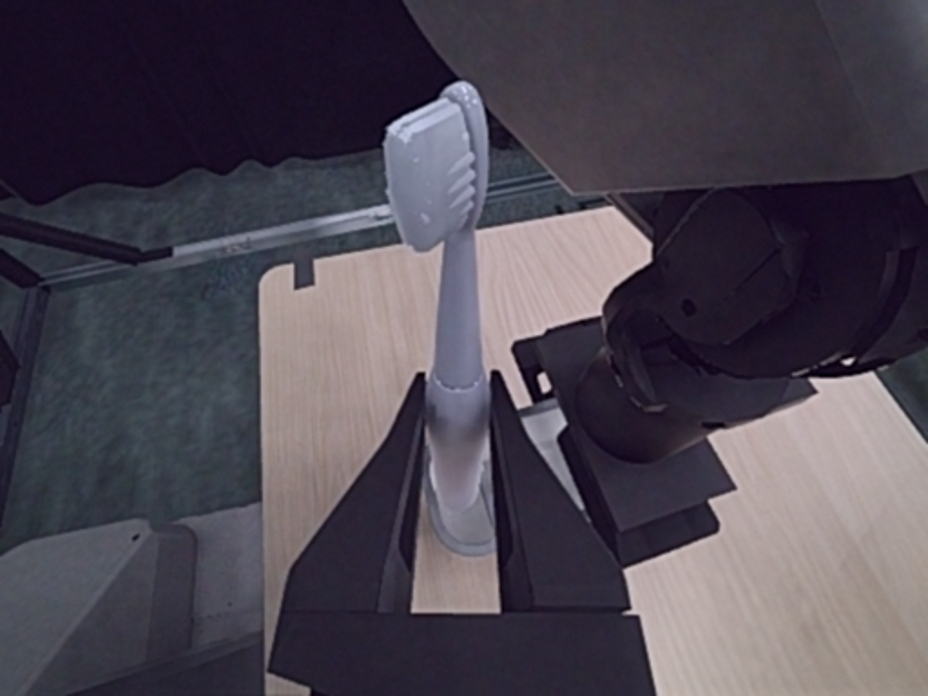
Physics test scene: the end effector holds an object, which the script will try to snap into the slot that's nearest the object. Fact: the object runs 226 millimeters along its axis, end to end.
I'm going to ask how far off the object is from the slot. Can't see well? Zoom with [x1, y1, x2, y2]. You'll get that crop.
[320, 380, 560, 620]
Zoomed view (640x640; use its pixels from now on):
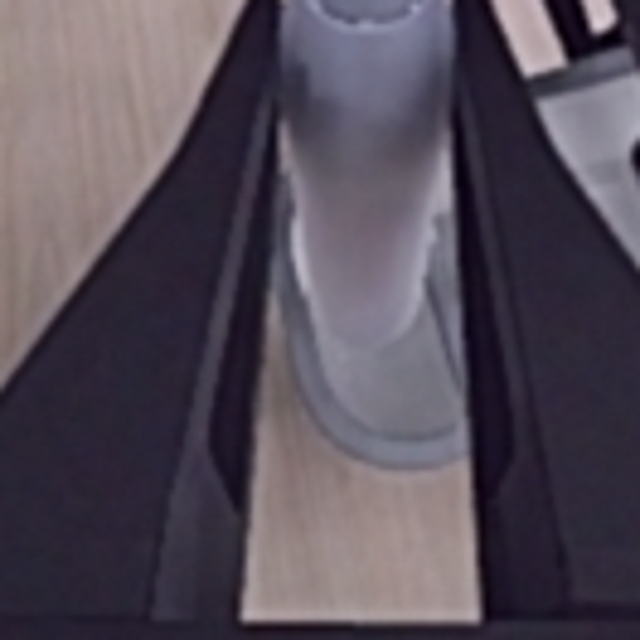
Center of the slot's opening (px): (366, 293)
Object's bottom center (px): (364, 293)
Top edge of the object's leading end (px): (365, 239)
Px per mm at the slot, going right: 4.3
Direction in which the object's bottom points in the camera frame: [-0.02, 0.54, 0.84]
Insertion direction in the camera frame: [0.00, 0.46, 0.89]

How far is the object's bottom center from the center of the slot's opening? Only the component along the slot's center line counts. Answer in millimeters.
Hard to tell from nearly end-on: roughly 2 to 31 mm. A side view would help.
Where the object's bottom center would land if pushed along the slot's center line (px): (365, 301)

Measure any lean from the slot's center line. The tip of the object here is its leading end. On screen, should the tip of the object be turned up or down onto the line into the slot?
up

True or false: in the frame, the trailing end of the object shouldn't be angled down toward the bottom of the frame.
False

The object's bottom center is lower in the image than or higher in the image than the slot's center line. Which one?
Lower
